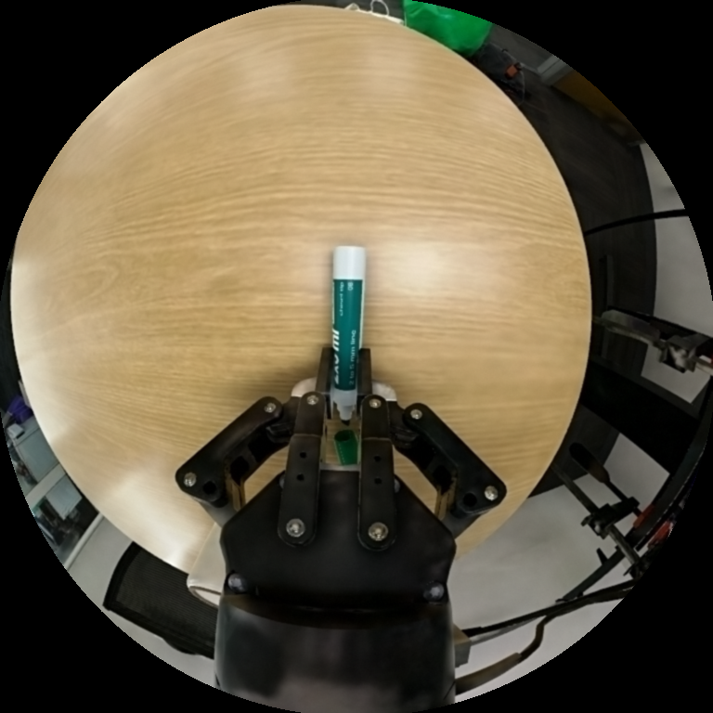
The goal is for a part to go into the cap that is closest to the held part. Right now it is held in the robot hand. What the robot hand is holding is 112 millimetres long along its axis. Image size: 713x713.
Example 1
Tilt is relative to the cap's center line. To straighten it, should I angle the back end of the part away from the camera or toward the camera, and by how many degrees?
Away from the camera, 3 degrees

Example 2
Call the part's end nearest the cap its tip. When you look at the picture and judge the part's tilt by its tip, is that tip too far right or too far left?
The tip is too far left.

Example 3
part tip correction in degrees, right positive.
14

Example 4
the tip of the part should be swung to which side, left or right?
right

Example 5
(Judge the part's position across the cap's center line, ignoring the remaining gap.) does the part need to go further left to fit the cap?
yes
